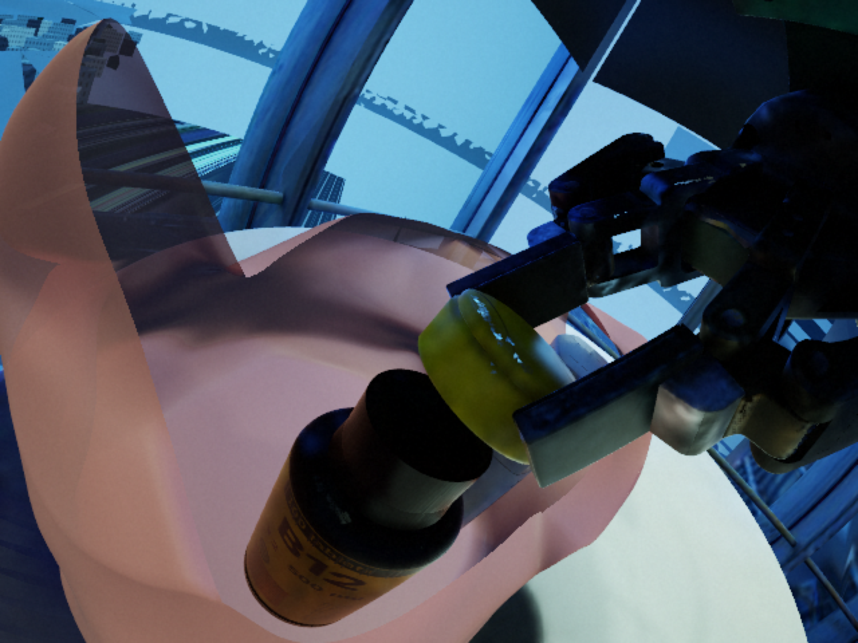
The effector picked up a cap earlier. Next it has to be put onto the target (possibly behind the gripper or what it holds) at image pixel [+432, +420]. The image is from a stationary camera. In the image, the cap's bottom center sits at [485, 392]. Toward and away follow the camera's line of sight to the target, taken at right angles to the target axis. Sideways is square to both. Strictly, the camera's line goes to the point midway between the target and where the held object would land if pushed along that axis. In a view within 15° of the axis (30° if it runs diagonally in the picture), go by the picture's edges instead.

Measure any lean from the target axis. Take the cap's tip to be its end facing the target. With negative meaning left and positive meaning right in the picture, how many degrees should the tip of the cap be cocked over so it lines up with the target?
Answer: 8°
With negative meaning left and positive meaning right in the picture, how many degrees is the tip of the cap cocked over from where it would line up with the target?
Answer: -8°
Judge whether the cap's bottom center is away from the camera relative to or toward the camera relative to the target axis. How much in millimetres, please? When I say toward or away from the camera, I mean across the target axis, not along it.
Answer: 10.3 mm away
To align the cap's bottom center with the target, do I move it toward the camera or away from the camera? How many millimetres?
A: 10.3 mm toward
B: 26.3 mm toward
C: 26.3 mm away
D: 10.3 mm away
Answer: A
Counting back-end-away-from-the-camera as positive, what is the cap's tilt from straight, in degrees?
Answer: 9 degrees
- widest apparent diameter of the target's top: 147 px
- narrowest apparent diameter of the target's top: 88 px
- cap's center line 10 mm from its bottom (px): [516, 363]
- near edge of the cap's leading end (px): [465, 425]
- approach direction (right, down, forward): [-0.50, 0.76, 0.41]
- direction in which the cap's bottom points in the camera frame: [-0.65, 0.70, 0.30]
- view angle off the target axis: 54°
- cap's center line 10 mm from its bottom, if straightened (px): [511, 361]
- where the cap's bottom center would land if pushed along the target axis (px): [466, 414]
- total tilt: 12°
